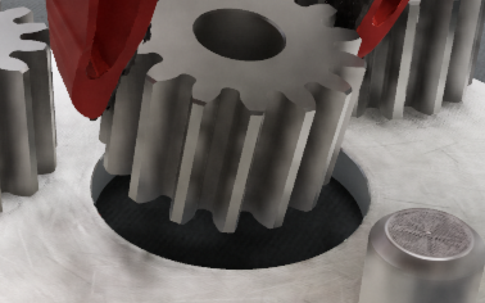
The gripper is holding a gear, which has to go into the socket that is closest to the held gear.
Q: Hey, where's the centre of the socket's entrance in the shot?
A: (228,182)
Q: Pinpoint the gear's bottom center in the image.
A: (214,152)
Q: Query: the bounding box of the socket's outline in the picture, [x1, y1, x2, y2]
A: [91, 114, 369, 267]
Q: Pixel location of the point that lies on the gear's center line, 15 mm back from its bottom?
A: (228,85)
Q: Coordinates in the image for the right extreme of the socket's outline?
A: (369,188)
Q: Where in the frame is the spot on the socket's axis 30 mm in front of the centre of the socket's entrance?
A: (236,33)
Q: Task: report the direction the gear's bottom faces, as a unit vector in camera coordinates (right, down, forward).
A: [-0.09, 0.74, 0.66]
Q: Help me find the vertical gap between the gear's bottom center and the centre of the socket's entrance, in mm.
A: 5.5
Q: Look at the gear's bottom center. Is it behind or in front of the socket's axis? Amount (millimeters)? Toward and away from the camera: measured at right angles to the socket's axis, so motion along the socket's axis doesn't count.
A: 1.5 mm behind
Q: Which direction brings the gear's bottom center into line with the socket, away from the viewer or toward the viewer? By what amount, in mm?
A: 1.5 mm toward
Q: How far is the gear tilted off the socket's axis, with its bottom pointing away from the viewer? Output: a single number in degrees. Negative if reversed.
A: 7
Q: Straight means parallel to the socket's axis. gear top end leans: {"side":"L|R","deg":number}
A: {"side":"R","deg":8}
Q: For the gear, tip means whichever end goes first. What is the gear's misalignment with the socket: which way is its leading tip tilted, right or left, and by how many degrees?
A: Left, 8 degrees
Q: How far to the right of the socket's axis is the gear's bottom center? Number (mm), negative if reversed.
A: -2.9
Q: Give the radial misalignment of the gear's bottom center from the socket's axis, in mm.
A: 3.2
